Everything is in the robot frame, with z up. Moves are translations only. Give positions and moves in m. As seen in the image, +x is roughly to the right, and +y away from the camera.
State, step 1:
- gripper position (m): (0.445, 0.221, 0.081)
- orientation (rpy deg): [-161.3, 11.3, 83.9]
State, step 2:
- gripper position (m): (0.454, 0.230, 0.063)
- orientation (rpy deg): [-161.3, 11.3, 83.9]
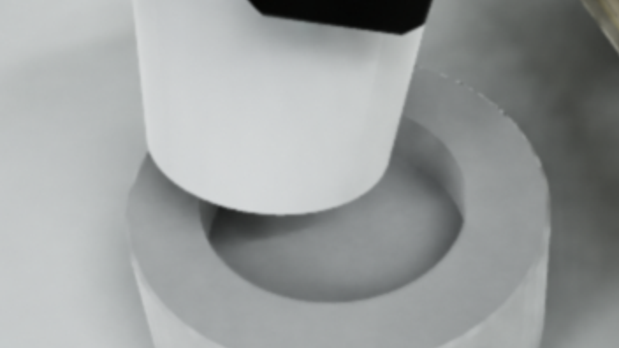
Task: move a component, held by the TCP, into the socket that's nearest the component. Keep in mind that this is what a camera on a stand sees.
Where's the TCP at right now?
(0.454, 0.230, 0.063)
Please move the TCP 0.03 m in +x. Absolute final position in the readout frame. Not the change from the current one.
(0.484, 0.230, 0.063)
